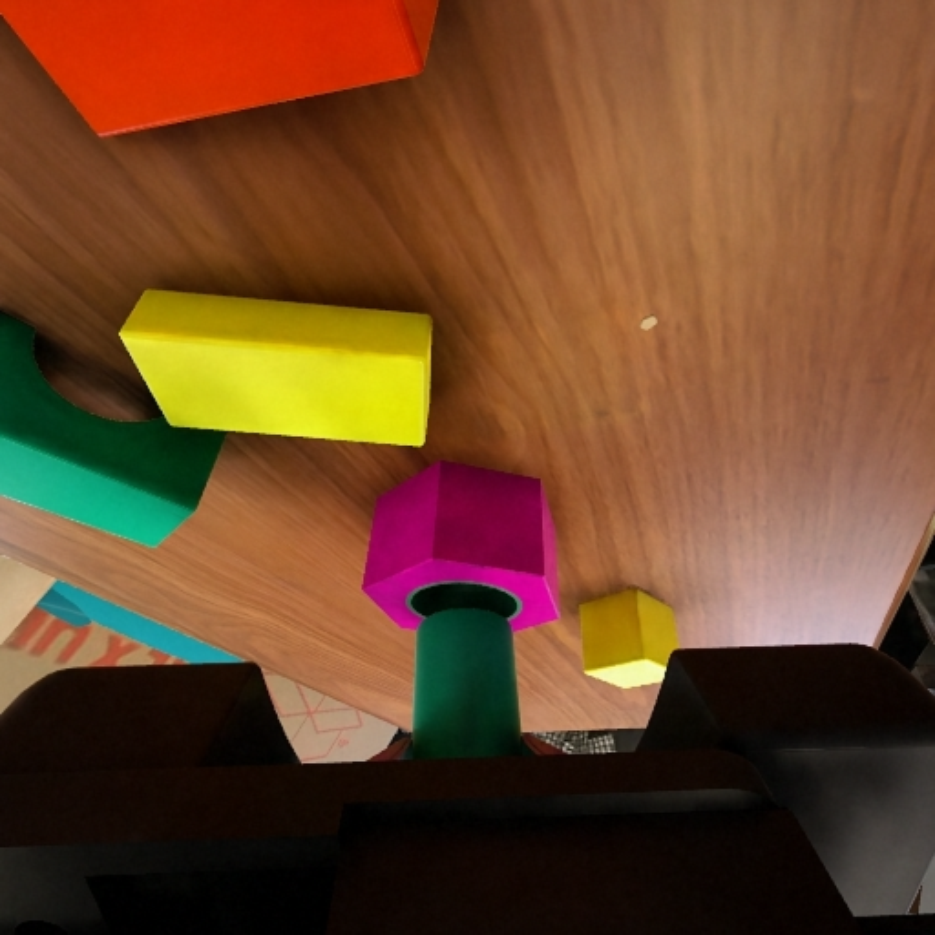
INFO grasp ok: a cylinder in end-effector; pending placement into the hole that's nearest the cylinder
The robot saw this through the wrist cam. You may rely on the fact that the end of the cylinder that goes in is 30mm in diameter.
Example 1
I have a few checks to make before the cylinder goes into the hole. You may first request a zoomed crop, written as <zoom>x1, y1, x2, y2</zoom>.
<zoom>300, 480, 590, 770</zoom>
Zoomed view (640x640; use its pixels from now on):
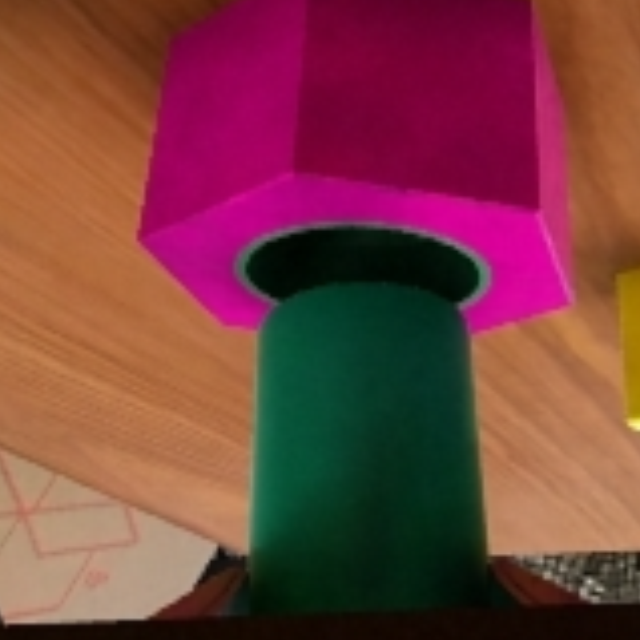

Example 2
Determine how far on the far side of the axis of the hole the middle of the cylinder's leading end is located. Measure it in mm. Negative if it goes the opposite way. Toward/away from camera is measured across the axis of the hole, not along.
9

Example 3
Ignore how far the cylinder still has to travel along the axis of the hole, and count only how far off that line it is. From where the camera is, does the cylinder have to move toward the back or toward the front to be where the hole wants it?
front

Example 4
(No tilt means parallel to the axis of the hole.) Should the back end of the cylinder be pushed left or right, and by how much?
Left, 3°

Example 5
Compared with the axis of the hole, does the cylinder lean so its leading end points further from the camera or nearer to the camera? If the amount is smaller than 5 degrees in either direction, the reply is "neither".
Further

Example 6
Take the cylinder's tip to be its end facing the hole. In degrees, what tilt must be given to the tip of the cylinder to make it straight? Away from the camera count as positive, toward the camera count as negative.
-6°

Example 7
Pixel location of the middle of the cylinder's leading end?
(363,329)

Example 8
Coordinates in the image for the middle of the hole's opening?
(362,276)

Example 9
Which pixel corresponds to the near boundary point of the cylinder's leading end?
(365,278)

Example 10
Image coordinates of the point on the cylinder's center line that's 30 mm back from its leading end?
(367,556)

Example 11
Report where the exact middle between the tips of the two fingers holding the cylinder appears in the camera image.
(361,595)

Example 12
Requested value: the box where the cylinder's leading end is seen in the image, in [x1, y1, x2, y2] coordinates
[258, 278, 469, 375]

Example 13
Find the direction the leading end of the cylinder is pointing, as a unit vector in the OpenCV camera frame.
[-0.02, -0.74, 0.67]

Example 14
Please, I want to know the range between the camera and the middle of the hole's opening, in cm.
17.2 cm

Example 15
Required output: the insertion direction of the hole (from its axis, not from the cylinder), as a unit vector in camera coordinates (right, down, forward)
[0.04, -0.81, 0.59]

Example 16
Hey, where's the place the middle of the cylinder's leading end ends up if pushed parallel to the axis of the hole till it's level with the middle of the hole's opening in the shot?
(365,301)
